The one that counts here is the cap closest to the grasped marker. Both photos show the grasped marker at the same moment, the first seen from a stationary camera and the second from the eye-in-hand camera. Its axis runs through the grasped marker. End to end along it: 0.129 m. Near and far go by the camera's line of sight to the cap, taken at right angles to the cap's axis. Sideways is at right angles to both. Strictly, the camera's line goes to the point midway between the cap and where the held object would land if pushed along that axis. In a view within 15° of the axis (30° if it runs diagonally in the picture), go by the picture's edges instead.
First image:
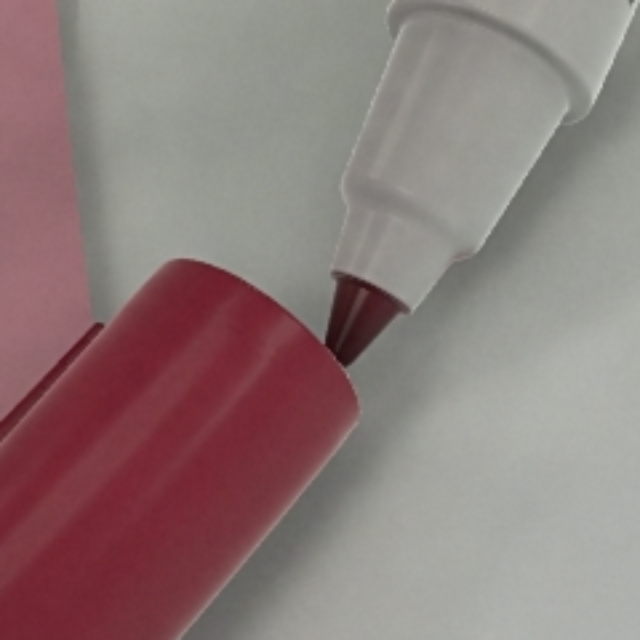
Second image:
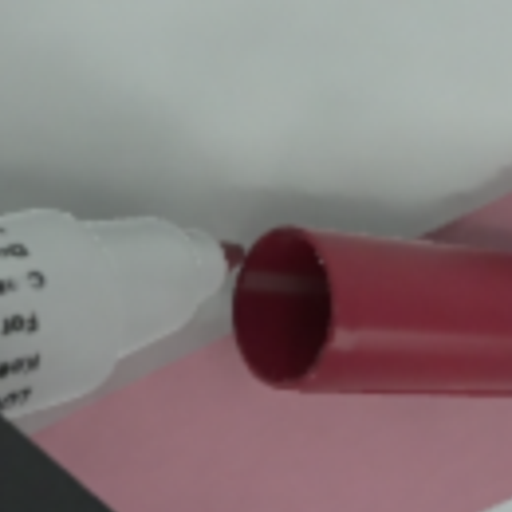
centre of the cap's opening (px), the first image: [257, 345]
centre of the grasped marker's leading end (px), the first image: [329, 373]
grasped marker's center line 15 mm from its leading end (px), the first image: [426, 183]
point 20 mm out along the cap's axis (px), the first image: [427, 143]
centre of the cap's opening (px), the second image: [281, 307]
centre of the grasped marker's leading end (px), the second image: [245, 251]
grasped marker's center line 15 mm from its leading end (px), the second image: [137, 280]
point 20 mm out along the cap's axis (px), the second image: [109, 297]
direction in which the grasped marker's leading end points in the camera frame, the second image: [0.67, -0.10, 0.74]
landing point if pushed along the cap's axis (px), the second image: [268, 253]
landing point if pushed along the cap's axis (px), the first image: [304, 404]
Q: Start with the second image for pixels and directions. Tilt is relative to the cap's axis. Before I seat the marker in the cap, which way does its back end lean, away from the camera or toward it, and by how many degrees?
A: Toward the camera, by 11 degrees.
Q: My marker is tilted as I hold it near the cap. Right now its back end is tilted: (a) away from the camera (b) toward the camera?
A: b
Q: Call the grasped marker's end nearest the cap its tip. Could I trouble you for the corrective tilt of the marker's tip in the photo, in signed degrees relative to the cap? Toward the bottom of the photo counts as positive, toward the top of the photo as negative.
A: +13°
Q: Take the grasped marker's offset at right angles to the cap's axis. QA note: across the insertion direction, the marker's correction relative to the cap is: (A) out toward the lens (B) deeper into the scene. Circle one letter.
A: A
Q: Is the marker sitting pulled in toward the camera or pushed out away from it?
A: Pushed out away from the camera, 2 mm.
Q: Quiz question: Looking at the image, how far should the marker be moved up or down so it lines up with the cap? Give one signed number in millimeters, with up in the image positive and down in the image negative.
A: -5 mm
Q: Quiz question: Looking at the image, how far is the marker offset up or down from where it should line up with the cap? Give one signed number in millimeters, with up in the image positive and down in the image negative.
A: +5 mm
